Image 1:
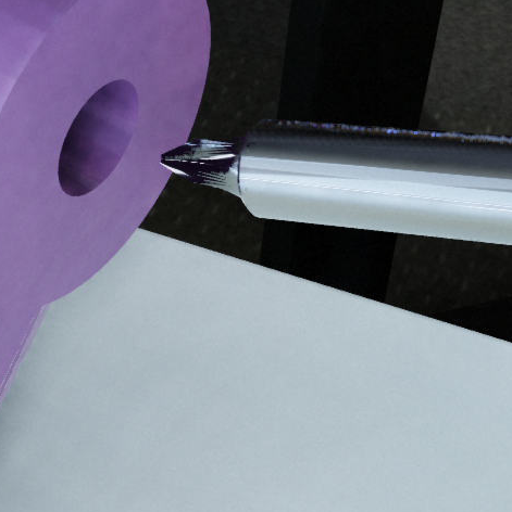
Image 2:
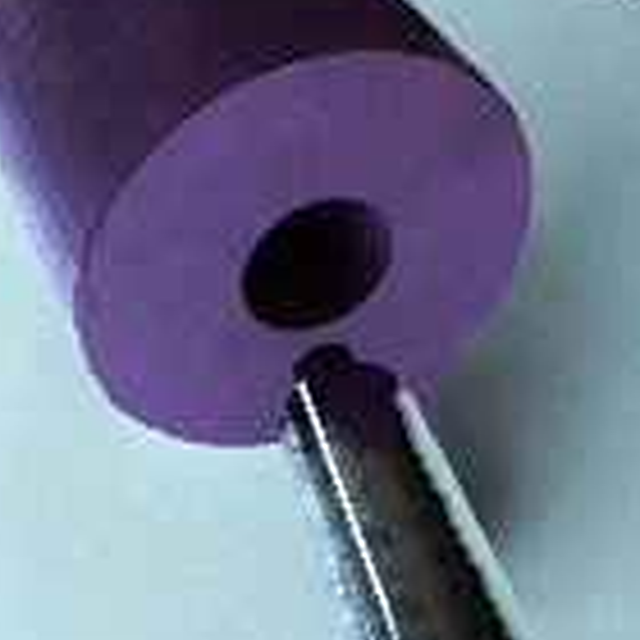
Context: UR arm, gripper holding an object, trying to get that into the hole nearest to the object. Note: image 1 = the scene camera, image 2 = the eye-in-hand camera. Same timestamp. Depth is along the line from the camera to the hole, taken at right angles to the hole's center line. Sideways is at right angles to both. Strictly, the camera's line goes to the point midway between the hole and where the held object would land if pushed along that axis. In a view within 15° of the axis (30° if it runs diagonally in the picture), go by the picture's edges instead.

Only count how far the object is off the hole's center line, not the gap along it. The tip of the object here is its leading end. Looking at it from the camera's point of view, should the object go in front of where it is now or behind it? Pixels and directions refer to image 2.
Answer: behind
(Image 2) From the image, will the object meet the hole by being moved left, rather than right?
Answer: No
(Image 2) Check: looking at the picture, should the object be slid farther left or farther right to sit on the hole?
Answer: Farther right
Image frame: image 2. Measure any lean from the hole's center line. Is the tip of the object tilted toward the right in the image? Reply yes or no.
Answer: yes
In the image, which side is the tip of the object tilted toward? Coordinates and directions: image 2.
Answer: Right
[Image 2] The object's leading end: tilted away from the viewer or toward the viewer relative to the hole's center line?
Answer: away
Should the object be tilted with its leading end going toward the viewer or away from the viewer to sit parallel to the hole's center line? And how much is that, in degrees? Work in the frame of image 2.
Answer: 21° toward
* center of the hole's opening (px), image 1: (99, 138)
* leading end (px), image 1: (162, 159)
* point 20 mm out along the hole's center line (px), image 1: (257, 222)
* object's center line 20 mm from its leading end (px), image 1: (344, 175)
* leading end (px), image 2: (317, 350)
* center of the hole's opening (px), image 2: (318, 266)
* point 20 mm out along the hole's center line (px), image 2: (429, 431)
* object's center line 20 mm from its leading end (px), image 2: (375, 487)
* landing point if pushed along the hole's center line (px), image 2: (269, 275)
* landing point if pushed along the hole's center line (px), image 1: (87, 120)
